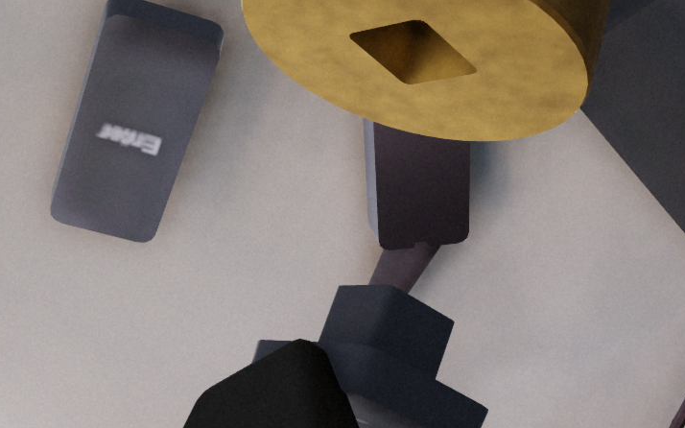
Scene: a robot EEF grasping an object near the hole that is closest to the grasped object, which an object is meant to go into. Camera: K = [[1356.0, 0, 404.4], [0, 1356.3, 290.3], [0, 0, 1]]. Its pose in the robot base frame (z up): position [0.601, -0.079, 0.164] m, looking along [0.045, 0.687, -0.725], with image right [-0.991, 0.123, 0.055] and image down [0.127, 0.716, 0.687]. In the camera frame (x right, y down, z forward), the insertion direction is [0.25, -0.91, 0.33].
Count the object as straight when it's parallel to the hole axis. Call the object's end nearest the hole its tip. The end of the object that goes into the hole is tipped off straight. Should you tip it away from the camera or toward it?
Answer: away

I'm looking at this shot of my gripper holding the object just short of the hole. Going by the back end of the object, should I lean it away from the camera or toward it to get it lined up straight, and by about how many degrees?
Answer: Toward the camera, 4°

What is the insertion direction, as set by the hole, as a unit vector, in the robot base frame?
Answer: [-0.35, -0.40, -0.85]

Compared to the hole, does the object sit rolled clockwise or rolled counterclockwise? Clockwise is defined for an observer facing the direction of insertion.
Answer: Counterclockwise

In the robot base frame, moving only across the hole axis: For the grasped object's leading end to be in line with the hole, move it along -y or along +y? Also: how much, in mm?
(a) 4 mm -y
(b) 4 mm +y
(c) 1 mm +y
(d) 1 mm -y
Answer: a

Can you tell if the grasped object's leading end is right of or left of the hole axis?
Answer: Right

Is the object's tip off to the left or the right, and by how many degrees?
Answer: The right, 4°

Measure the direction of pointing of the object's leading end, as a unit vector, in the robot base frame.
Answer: [-0.42, -0.43, -0.80]

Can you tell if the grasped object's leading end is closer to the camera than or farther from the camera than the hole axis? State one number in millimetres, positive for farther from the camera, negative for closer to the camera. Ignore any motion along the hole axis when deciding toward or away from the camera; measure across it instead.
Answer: 3

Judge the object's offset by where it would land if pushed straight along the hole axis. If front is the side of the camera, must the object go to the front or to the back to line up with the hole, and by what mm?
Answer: To the front, 3 mm.

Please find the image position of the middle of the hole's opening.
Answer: (413, 53)

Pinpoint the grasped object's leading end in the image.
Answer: (396, 304)

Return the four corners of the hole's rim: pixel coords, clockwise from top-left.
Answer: (345, 34), (421, 18), (480, 72), (405, 85)

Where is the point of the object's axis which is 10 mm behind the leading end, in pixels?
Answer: (361, 404)

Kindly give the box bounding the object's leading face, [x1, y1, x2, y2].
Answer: [334, 284, 458, 323]

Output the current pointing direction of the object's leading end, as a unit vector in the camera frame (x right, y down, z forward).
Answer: [0.32, -0.91, 0.27]

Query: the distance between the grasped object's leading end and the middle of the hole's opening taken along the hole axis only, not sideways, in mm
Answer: 24

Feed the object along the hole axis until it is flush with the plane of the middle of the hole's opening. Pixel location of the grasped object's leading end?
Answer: (457, 82)
